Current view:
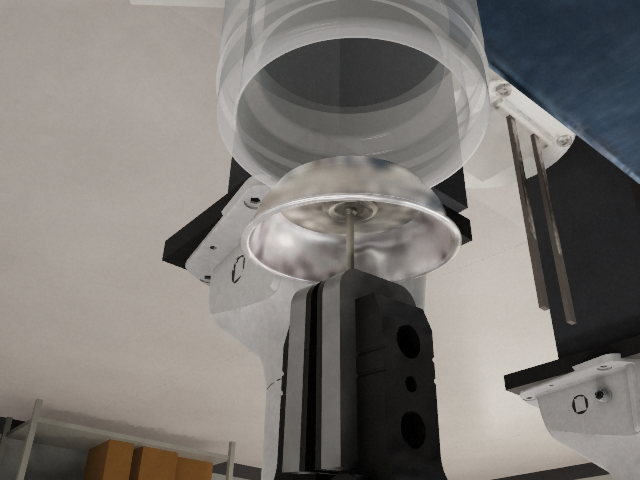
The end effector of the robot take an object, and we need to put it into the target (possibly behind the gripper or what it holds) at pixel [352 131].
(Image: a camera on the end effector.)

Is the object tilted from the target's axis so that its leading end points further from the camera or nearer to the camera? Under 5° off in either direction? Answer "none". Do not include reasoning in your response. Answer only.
nearer

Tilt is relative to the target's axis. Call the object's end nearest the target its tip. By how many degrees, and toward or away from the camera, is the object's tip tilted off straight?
7 degrees, toward the camera.

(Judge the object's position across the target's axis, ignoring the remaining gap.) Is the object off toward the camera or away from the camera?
away from the camera

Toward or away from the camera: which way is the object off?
Away from the camera

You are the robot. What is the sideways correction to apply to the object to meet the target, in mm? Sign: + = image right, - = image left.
+0.6 mm
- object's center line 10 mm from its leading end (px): (350, 228)
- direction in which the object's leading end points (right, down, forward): [0.02, -0.91, 0.42]
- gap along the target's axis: 12.5 mm
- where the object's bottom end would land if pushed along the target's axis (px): (349, 145)
